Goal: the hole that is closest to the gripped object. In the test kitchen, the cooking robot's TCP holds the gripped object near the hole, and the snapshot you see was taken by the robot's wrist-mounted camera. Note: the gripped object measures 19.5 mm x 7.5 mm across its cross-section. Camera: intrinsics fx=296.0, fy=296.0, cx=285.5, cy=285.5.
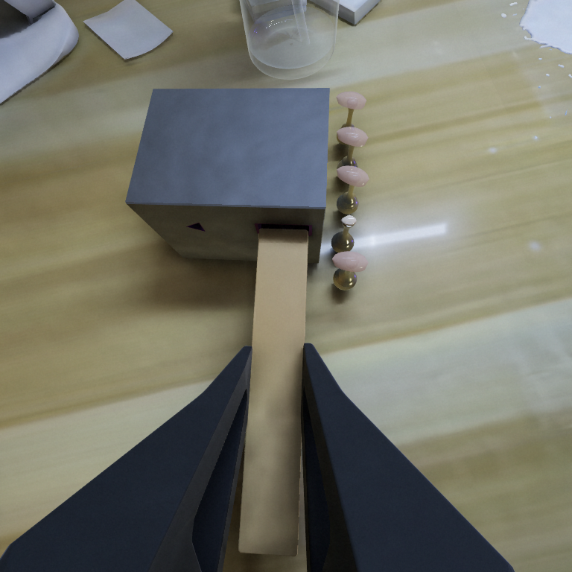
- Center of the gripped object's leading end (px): (284,231)
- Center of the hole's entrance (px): (283,229)
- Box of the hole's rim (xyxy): [257, 223, 309, 235]
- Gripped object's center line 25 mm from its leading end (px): (281,292)
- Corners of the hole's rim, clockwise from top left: (257,223), (309,225), (308,235), (260,233)
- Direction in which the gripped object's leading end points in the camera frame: [0.05, -0.98, 0.19]
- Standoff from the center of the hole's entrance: 1.1 mm
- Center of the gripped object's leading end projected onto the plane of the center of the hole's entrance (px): (284,229)
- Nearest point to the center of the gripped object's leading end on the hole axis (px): (283,232)
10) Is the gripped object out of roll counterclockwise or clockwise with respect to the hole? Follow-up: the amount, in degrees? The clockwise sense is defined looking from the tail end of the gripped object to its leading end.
2 degrees clockwise
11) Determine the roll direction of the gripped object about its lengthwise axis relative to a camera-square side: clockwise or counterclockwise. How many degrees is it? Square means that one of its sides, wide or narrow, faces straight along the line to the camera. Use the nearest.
3 degrees counterclockwise
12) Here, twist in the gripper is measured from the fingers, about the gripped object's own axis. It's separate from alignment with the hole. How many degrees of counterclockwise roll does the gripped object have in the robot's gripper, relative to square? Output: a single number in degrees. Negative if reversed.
2
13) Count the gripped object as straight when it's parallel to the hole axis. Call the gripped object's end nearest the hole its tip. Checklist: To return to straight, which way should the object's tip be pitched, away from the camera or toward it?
The tip should be pitched 5° away from the camera.
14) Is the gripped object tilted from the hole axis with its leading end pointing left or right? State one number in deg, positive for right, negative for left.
-1
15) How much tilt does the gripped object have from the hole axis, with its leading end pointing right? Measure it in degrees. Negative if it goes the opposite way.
-1
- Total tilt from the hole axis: 6 degrees
